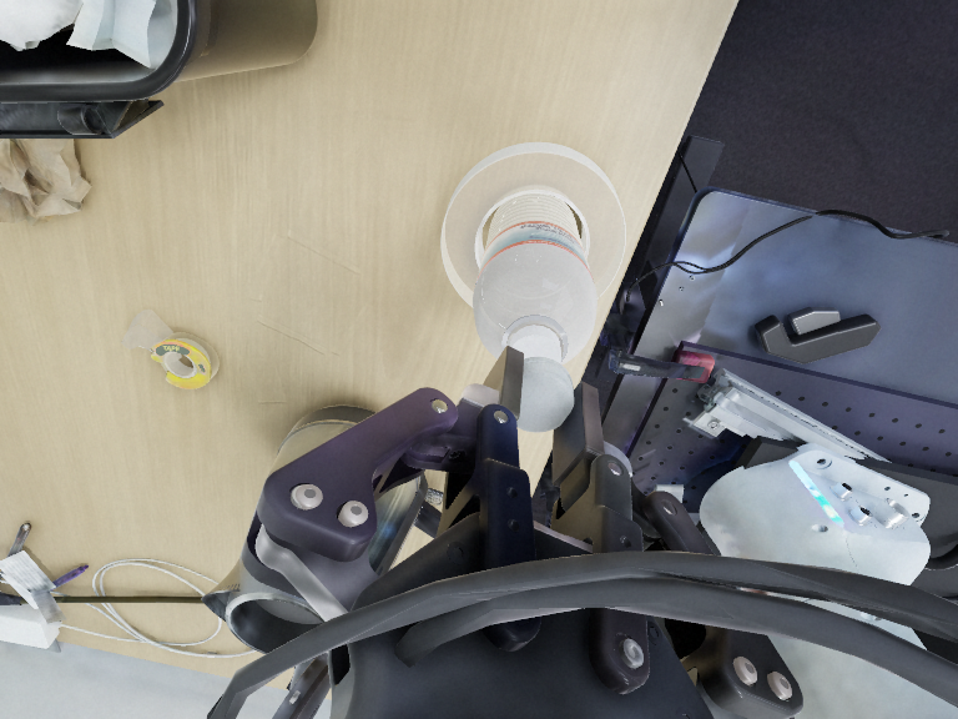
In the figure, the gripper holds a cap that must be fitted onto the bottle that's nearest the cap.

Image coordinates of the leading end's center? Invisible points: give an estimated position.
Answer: (536, 388)

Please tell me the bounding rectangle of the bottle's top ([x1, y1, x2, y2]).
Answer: [508, 335, 561, 380]

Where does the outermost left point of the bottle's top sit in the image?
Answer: (508, 358)

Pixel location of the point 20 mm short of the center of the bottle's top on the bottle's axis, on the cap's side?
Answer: (535, 384)

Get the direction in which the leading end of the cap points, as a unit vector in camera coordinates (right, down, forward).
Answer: [0.07, -0.46, 0.88]

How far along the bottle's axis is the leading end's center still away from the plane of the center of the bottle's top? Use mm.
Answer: 19.5 mm

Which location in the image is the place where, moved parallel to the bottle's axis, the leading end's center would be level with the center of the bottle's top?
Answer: (535, 362)

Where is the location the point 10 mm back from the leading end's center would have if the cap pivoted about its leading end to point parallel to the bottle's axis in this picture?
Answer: (536, 403)

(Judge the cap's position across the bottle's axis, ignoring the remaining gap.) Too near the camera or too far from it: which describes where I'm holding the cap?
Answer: Too far from it.

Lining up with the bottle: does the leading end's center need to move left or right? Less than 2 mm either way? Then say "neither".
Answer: neither

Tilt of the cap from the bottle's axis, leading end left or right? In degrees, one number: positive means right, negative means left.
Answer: -1

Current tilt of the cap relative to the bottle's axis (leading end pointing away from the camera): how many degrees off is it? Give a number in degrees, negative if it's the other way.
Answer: 3

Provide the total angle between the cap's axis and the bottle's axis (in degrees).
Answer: 3°
